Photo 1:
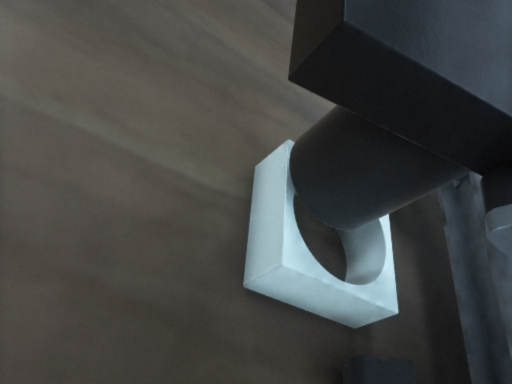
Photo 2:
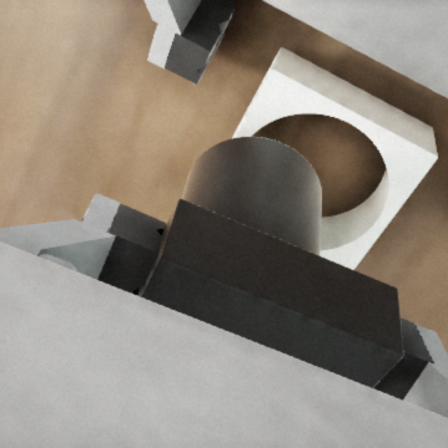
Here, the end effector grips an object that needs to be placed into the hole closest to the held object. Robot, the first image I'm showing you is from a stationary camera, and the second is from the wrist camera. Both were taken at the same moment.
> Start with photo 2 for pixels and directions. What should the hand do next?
Swing the object's rear end 5° left and 7° towards the camera, pivoting on its leading end. Move the object 13.8 mm right and 3.9 mm towards the camera. Then slide it straight in.

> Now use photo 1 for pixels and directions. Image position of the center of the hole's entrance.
[342, 224]

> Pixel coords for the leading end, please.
[334, 178]

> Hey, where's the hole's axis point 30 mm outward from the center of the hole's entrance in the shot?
[416, 182]

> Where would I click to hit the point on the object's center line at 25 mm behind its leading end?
[387, 143]

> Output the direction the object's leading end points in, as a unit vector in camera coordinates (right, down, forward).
[-0.48, 0.38, 0.79]

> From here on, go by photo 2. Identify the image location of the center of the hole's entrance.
[309, 186]

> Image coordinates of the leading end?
[253, 193]

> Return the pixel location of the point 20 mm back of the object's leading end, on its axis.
[245, 241]

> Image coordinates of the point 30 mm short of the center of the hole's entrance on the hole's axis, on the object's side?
[298, 245]

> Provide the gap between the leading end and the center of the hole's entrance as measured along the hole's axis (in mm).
4.5

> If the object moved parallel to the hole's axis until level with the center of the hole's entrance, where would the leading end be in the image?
[256, 186]

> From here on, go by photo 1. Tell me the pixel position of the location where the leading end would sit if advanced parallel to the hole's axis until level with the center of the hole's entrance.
[325, 184]

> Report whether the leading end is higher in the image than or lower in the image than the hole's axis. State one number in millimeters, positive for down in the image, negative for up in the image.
-13.9

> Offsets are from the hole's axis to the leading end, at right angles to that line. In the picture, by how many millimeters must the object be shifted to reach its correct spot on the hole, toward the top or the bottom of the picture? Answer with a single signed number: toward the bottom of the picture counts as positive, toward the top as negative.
+13.9 mm
